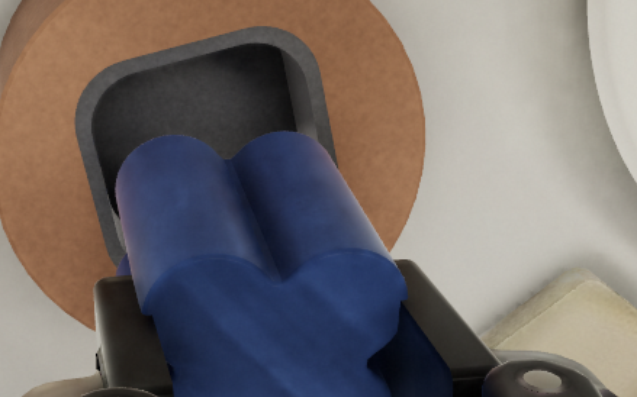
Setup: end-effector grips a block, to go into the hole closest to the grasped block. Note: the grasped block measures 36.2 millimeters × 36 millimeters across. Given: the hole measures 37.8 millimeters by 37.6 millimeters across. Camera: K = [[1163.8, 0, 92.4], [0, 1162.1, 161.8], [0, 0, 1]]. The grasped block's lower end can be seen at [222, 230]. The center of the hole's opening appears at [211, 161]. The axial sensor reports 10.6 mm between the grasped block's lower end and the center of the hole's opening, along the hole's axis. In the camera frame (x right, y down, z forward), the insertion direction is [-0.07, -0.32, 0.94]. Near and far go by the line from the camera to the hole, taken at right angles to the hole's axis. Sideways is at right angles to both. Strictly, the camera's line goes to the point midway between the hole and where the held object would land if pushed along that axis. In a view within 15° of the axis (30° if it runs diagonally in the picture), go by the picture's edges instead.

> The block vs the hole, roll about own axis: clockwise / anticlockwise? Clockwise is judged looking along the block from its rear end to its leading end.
clockwise

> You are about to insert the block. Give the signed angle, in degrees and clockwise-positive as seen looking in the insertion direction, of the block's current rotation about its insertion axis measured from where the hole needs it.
+14°

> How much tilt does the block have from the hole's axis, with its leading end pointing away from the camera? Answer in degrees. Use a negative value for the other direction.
-6

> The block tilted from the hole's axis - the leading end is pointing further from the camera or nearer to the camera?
nearer

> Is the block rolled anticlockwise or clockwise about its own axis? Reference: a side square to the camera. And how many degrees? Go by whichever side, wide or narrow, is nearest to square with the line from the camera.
20° clockwise

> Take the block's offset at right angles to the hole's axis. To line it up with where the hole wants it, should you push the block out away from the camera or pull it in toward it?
Pull in

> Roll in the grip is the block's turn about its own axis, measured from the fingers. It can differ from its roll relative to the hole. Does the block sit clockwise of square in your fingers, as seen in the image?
Yes

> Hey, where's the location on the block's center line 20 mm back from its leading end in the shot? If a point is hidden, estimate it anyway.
[245, 294]

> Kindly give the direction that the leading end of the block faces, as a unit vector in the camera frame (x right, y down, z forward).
[-0.08, -0.43, 0.90]

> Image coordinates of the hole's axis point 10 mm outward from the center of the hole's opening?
[221, 181]

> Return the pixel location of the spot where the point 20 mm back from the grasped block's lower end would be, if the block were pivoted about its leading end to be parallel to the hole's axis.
[245, 280]

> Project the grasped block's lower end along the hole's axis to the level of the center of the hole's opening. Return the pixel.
[211, 207]

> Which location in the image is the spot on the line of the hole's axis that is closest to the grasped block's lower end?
[222, 182]

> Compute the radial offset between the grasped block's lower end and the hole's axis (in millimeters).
8.5
